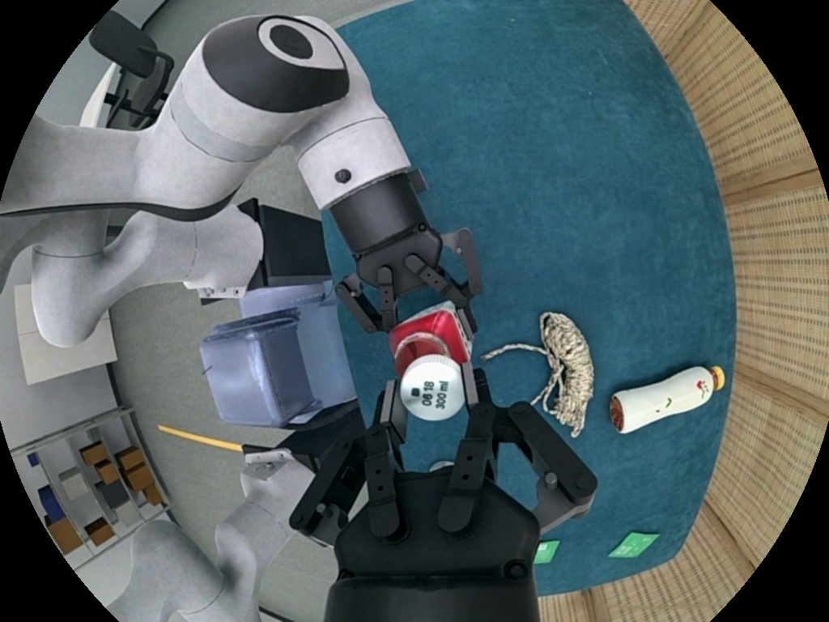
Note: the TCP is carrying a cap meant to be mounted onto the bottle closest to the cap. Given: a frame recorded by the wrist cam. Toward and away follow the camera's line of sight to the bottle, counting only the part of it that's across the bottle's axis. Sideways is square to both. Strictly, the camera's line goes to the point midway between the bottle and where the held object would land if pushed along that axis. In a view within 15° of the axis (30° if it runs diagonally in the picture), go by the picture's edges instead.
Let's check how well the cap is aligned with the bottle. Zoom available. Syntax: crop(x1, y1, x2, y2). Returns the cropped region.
crop(330, 270, 510, 450)
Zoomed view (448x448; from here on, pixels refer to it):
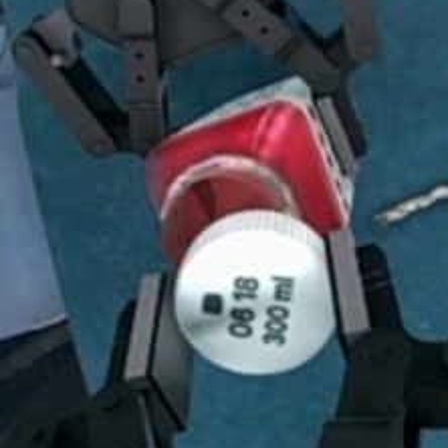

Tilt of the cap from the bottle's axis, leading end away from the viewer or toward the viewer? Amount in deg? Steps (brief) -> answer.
Leading end at [260, 278]
10 mm back along its center line: [257, 295]
If it were straight, that would be at [254, 291]
The difference has a component of 1.3 px away from the viewer
At about 3.63 px/mm, that's 1.3 / 3.63 = 0.4 mm
Its rear end leans asin(0.4 / 10) = 2° that way, so its leading end points toward the viewer
So: toward, 2 degrees

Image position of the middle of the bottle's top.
[229, 223]

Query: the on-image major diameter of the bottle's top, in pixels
141 px

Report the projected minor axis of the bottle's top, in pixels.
132 px

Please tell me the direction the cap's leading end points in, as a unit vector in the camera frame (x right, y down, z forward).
[0.14, -0.21, 0.97]

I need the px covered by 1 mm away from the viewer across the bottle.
3.1

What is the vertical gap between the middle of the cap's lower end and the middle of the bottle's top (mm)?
29.2 mm

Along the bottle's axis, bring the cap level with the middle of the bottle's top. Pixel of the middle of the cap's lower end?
[276, 244]
